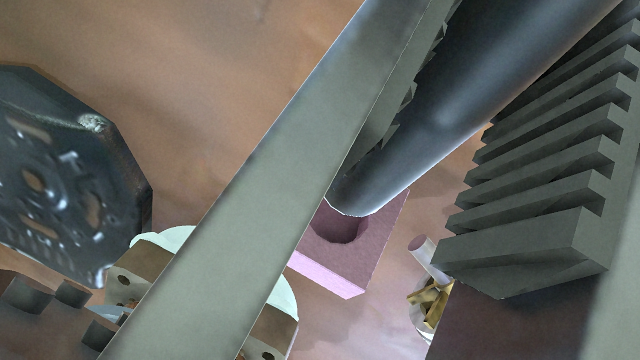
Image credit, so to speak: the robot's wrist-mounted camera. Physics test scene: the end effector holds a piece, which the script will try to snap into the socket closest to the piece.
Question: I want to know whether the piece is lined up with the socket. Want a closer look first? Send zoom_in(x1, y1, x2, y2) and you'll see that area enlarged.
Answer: zoom_in(240, 0, 560, 320)
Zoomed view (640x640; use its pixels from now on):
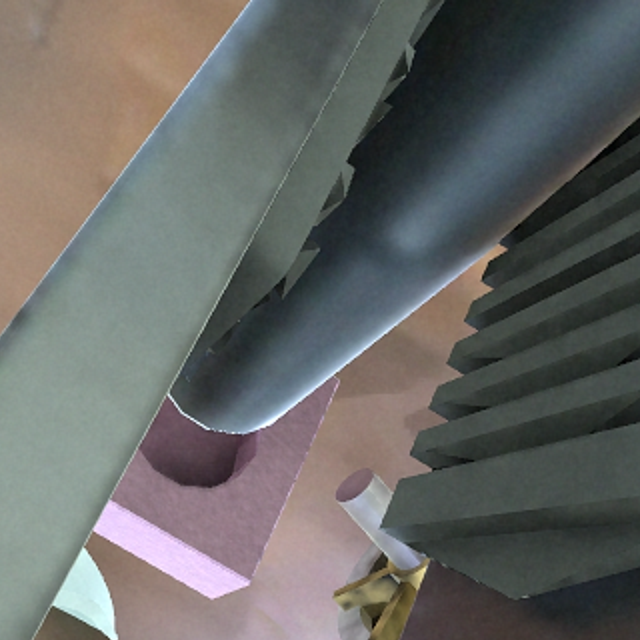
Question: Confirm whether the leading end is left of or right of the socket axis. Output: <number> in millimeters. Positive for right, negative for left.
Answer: -6.9
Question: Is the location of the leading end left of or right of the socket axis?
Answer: left
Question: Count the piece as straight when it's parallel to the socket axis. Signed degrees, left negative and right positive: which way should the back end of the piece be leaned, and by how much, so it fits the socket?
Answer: -7°
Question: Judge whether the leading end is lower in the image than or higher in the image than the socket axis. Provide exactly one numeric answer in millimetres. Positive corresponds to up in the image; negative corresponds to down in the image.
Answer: -5.7
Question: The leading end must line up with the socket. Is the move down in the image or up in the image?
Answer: up
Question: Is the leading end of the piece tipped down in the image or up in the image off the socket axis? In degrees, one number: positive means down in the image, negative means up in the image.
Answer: 7
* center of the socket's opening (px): (196, 421)
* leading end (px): (214, 378)
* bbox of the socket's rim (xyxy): [131, 359, 260, 487]
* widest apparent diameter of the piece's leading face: 128 px
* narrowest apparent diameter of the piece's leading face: 101 px
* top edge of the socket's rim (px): (195, 358)
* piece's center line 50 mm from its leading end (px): (477, 80)
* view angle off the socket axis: 24°
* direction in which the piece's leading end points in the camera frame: [-0.34, 0.47, 0.81]
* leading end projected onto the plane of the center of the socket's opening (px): (156, 451)
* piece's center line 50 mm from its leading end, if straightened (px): (416, 125)
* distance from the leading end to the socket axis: 9.0 mm
